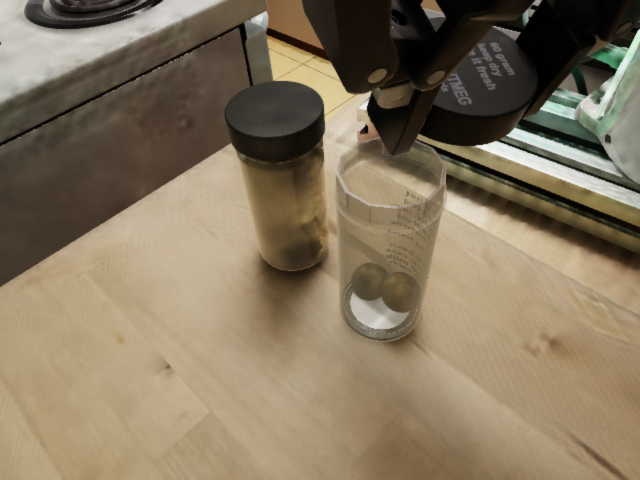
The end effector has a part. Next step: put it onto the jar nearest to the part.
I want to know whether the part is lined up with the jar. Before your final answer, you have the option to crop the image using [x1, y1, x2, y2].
[260, 0, 640, 380]
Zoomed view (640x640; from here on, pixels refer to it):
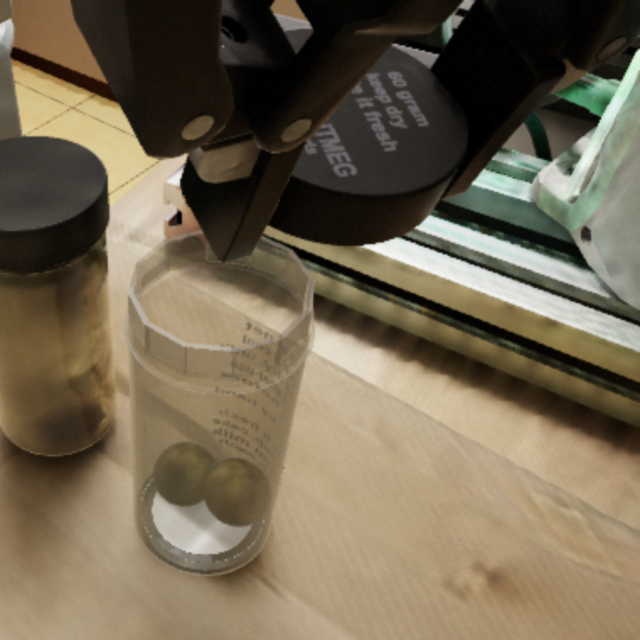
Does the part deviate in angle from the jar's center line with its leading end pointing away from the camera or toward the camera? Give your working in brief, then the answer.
Leading end at (322, 156)
10 mm back along its center line: (337, 118)
If it were straight, that would be at (329, 113)
The difference has a component of 3.8 px toward the camera
At about 2.59 px/mm, that's 3.8 / 2.59 = 1.5 mm
Its upper end leans asin(1.5 / 10) = 9° that way, so its leading end points away from the camera
So: Away
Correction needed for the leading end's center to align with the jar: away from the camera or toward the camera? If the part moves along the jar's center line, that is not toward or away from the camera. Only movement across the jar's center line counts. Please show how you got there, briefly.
Leading end at (322, 156), jar at (220, 285)
Gap along the axis ≈ 30.6 mm
Pushed straight on, it lands at (303, 268)
Its miss has a component of 24.2 px away from the camera
Scale that way ≈ 2.73 px/mm
Offset = 24.2 / 2.73 = 8.9 mm
So: Toward
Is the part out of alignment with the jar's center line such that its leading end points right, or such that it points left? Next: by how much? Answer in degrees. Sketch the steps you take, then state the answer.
Leading end at (322, 156)
10 mm back along its center line: (337, 118)
If it were straight, that would be at (329, 113)
The difference has a component of 8.7 px right
At about 5.07 px/mm, that's 8.7 / 5.07 = 1.7 mm
Its upper end leans asin(1.7 / 10) = 10° that way, so its leading end points left
So: 10° left
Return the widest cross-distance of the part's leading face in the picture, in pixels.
240
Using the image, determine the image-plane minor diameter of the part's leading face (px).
159
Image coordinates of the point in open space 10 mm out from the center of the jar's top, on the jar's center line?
(222, 252)
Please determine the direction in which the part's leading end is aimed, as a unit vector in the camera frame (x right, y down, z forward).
[-0.08, 0.50, 0.86]
